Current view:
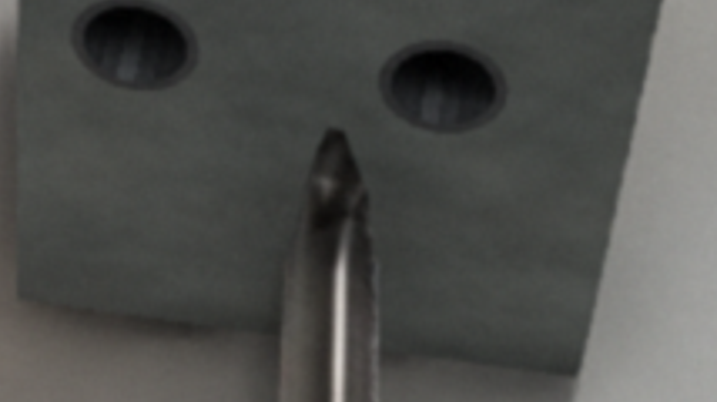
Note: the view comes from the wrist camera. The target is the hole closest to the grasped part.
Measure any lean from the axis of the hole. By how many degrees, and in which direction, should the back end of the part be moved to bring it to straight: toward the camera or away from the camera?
4°, away from the camera
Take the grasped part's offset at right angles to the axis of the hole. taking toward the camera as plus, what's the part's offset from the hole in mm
-2.2 mm
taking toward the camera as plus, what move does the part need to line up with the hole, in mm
+2.2 mm
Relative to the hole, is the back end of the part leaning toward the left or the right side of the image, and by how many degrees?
Toward the right side, 6 degrees
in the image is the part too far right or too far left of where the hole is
too far left
